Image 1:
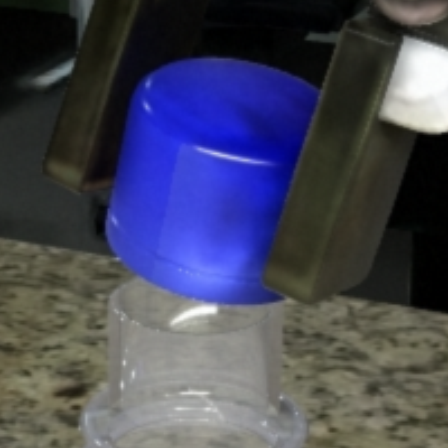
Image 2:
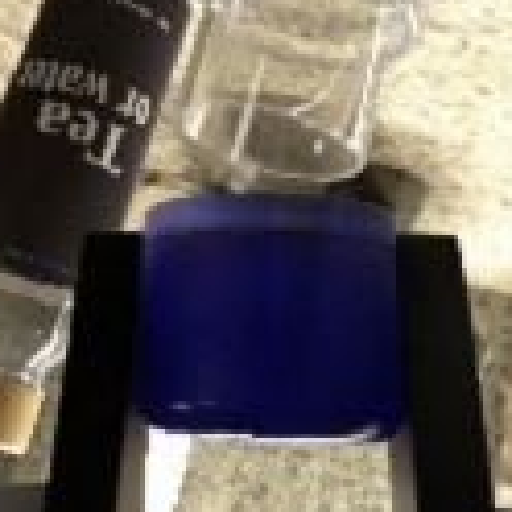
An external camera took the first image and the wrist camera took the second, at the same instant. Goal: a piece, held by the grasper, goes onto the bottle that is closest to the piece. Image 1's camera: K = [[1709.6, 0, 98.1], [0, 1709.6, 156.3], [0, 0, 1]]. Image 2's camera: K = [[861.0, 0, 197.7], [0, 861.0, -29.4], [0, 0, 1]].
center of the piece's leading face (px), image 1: [212, 244]
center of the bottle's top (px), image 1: [195, 302]
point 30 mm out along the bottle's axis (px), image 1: [199, 102]
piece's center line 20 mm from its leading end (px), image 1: [239, 120]
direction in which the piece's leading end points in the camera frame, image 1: [-0.15, 0.87, 0.48]
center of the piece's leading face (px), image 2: [269, 219]
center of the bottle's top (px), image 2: [266, 141]
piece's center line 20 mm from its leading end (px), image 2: [269, 403]
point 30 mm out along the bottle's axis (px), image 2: [203, 393]
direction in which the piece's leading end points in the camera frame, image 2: [0.04, -0.89, 0.45]
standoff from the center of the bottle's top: 9 mm
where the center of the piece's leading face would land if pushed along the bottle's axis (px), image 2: [286, 146]
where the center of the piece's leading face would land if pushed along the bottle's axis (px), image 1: [211, 306]
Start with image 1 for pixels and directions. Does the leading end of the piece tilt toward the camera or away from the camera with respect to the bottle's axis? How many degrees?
away, 10°
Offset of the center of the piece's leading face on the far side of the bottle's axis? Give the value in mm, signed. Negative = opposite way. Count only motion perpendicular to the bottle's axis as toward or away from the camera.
-1
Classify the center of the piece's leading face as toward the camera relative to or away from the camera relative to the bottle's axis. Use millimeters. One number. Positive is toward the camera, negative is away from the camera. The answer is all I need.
1
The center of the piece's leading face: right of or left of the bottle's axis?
right
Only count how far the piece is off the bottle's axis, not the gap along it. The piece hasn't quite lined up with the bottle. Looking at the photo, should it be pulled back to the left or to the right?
It should be pulled back to the left.
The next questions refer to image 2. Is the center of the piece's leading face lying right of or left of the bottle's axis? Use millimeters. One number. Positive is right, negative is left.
3
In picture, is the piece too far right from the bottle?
Yes
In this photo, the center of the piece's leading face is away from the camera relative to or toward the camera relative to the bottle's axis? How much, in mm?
0 mm
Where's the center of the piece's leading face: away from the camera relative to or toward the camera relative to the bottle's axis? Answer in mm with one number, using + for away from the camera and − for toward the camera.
0
